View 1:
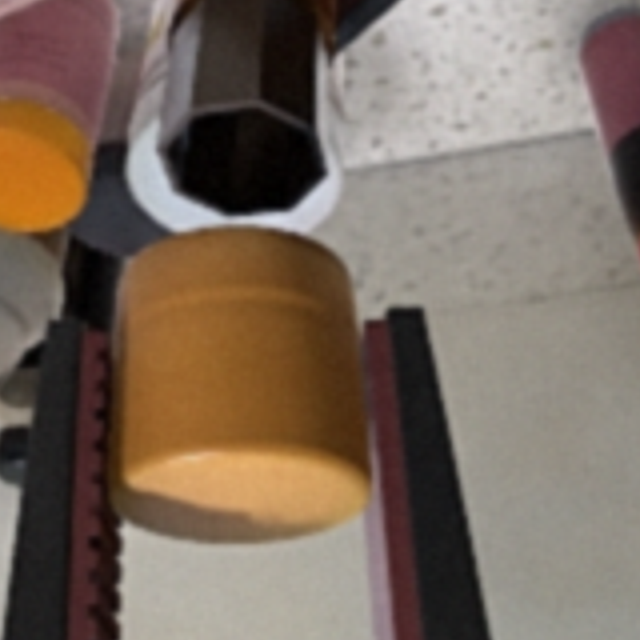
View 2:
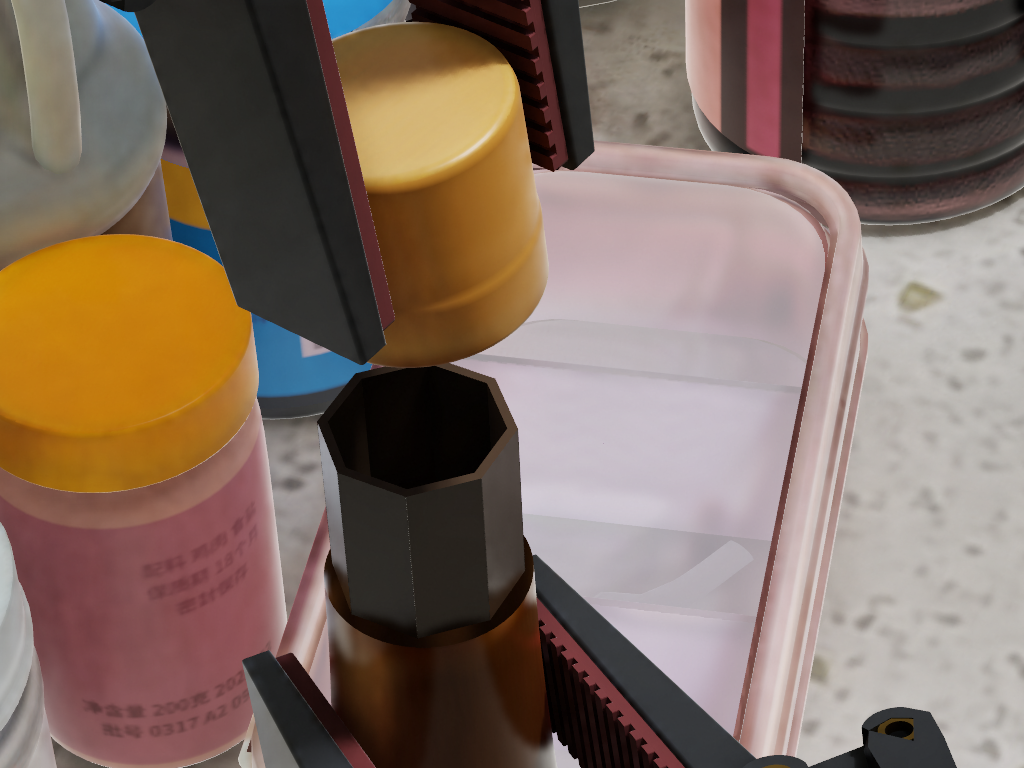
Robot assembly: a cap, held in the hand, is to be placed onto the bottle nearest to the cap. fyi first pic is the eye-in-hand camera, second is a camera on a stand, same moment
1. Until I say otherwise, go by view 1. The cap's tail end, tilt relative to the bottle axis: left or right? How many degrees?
4.5° right
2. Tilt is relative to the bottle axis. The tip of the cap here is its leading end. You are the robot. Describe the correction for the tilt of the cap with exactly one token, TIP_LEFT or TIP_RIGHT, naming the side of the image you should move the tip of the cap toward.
TIP_RIGHT
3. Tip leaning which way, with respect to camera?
Toward the camera.
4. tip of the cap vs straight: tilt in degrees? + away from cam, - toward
-3.8°
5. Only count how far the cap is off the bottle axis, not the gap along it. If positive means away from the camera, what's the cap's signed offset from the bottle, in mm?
-4.9 mm
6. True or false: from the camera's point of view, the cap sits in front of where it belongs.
True
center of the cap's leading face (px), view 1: [235, 291]
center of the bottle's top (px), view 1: [242, 163]
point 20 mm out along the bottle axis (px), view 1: [235, 260]
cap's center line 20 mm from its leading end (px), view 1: [238, 420]
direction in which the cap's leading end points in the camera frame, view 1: [-0.05, -0.77, 0.63]
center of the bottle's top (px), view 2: [416, 424]
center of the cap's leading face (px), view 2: [428, 284]
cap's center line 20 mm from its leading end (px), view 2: [403, 171]
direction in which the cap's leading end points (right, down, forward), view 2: [0.14, 0.71, 0.68]
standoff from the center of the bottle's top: 29.3 mm
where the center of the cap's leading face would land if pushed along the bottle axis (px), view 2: [440, 441]
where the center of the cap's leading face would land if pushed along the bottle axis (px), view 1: [245, 142]
